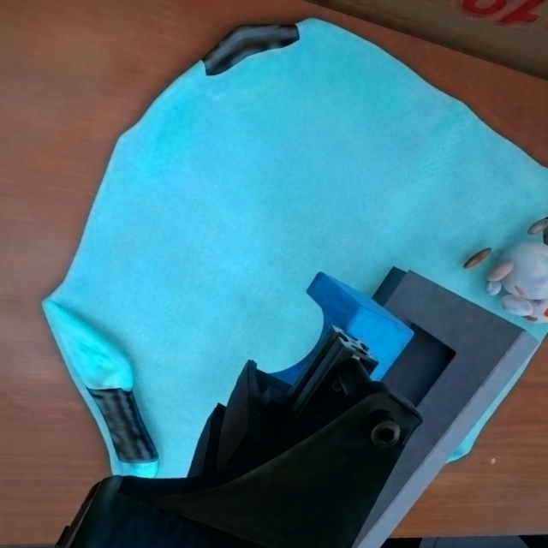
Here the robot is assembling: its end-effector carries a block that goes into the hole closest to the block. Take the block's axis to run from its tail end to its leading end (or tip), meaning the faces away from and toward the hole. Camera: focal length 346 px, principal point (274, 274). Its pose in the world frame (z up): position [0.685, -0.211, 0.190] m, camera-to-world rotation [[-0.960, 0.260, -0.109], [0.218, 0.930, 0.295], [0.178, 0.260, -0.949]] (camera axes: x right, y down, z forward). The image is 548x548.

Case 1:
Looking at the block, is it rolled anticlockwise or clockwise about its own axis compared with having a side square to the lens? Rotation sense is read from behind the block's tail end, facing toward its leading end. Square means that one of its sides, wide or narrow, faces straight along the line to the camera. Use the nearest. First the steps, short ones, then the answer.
Across its leading end, its midline runs from (307, 427) to (390, 312)
Square to the camera, that would run from (325, 447) to (367, 303)
So it's rolled about 24° clockwise
Answer: Clockwise

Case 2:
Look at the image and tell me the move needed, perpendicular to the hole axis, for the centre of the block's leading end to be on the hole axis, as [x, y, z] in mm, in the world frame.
[0.4, 0.5, 0.4]

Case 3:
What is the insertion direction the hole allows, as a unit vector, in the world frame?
[-0.67, 0.68, -0.30]

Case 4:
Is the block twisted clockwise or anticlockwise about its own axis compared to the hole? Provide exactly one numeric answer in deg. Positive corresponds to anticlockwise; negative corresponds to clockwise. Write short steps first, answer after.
Across its leading end, its midline runs from (307, 427) to (390, 312)
Matched to the hole, that would run from (308, 429) to (388, 311)
So it's rolled about 2° clockwise
Answer: -2

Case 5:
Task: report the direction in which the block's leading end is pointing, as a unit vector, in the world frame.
[-0.69, 0.68, -0.25]

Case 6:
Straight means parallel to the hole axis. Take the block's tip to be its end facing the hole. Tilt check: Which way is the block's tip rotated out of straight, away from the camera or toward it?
The tip is rotated 3° toward the camera.
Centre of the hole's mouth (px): (386, 387)
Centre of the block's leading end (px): (347, 372)
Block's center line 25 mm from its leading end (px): (302, 356)
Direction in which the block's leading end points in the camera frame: [0.77, 0.38, 0.52]
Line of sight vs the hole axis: 33°
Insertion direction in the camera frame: [0.74, 0.38, 0.56]
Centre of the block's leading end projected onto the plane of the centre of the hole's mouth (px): (386, 386)
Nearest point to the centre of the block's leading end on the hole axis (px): (346, 374)
